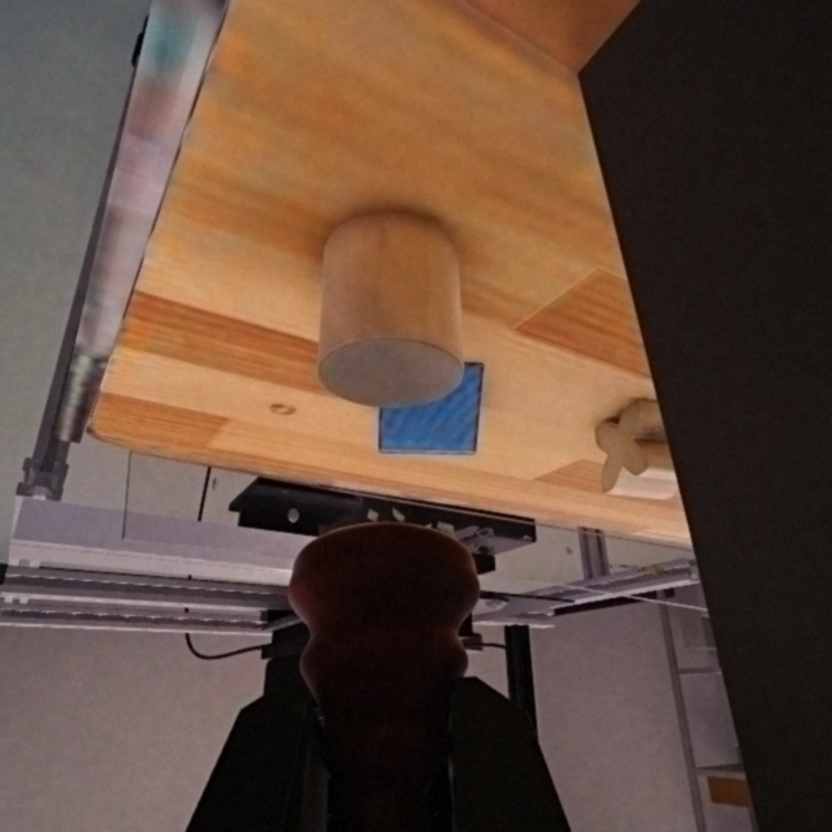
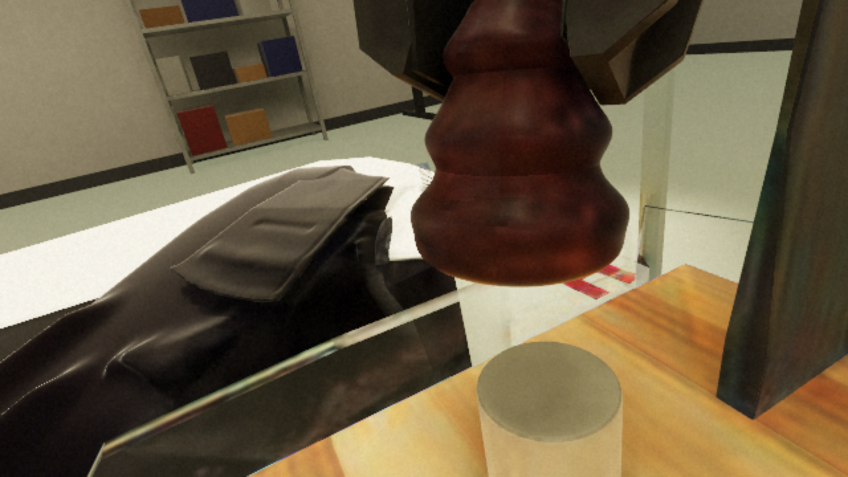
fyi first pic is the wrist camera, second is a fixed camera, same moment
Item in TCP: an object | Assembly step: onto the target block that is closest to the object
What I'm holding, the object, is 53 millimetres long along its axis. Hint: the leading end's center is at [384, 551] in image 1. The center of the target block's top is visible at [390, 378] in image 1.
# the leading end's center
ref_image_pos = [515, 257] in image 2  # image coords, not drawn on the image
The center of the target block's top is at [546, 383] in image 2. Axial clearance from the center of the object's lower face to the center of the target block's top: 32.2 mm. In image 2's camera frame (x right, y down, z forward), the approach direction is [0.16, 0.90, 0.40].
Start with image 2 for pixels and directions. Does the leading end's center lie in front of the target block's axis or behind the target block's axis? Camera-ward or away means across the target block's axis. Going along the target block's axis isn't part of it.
In front

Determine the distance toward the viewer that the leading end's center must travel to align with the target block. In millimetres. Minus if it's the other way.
-6.0

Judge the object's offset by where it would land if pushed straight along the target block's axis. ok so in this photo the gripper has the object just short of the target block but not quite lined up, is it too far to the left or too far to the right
too far to the left

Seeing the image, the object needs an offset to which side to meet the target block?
The right

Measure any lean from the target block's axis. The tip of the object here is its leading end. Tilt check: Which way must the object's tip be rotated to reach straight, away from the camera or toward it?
The tip must be rotated 9° away from the camera.

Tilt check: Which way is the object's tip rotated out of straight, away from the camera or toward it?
The tip is rotated 9° toward the camera.

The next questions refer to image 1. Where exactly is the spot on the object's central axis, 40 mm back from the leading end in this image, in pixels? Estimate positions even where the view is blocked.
[384, 810]

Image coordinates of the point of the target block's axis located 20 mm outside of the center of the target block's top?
[390, 476]

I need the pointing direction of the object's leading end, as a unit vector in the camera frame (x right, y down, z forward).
[-0.03, -0.82, 0.57]

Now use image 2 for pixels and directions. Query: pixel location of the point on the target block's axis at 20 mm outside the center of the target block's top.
[540, 299]

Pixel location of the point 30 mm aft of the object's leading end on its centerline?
[514, 63]

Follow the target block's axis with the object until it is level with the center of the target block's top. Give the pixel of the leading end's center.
[528, 405]

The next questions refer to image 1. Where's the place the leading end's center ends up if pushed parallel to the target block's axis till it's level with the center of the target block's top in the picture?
[386, 394]
